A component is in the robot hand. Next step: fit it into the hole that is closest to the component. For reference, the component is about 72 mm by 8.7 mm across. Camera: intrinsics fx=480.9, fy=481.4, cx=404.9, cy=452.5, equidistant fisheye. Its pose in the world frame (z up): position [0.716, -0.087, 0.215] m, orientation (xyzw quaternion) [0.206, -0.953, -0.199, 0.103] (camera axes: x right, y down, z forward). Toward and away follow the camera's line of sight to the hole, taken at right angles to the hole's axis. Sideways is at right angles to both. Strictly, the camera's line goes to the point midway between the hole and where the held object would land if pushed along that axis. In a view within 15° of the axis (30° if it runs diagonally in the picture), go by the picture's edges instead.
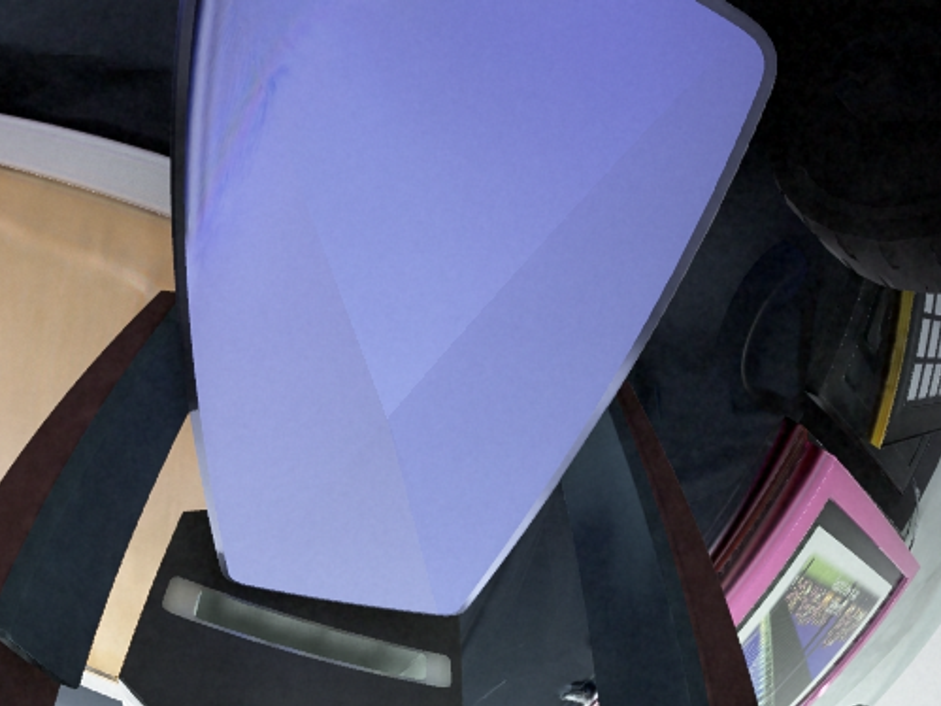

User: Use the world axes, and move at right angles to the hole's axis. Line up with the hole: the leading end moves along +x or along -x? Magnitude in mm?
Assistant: +x, 4.0 mm

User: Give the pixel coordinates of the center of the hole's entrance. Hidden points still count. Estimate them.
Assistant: (316, 640)

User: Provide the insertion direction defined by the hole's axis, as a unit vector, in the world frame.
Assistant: [0.00, 0.95, -0.30]

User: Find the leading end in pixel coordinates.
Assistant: (343, 592)

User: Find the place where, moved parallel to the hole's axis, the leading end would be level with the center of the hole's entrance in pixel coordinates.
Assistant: (334, 604)

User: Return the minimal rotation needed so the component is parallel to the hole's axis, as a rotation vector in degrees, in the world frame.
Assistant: [6, -4, -14]

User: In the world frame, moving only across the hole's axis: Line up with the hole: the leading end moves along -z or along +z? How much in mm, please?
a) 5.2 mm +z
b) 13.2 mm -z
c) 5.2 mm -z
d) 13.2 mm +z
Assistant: d

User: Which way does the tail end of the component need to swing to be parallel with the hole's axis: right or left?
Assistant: right

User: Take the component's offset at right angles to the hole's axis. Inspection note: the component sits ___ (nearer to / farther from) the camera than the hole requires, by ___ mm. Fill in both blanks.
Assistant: Farther from, 14.2 mm

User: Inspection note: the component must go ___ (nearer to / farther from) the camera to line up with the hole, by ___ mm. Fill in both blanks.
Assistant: Nearer to, 14.2 mm

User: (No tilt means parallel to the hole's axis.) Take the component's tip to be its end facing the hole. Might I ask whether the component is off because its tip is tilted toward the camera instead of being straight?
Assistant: No

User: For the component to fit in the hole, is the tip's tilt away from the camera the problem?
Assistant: Yes

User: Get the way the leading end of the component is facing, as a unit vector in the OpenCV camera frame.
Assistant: [-0.20, 0.66, 0.72]

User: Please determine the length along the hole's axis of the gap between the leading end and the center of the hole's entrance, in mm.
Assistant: 8.5 mm

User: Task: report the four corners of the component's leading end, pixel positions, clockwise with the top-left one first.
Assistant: (235, 560), (453, 594), (454, 619), (229, 584)

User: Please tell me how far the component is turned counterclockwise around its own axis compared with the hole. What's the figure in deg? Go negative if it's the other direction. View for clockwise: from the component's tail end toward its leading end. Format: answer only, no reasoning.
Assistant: 1
